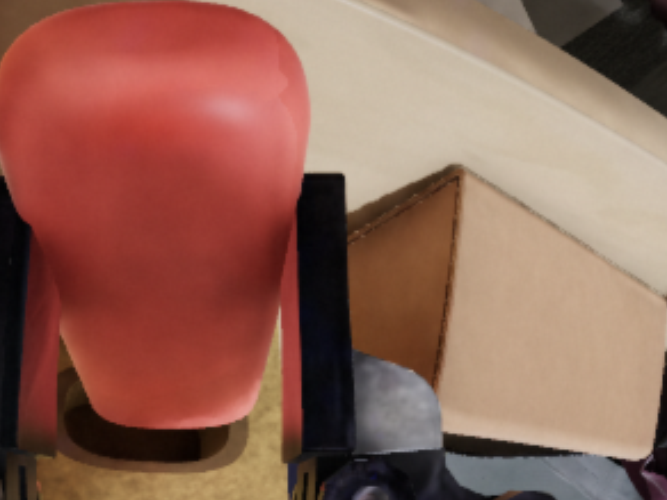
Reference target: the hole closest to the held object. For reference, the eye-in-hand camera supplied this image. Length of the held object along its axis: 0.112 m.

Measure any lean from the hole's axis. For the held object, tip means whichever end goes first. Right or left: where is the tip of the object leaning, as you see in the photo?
right

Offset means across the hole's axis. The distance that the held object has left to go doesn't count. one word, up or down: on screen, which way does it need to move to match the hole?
down

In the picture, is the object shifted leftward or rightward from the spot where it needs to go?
It's shifted rightward.
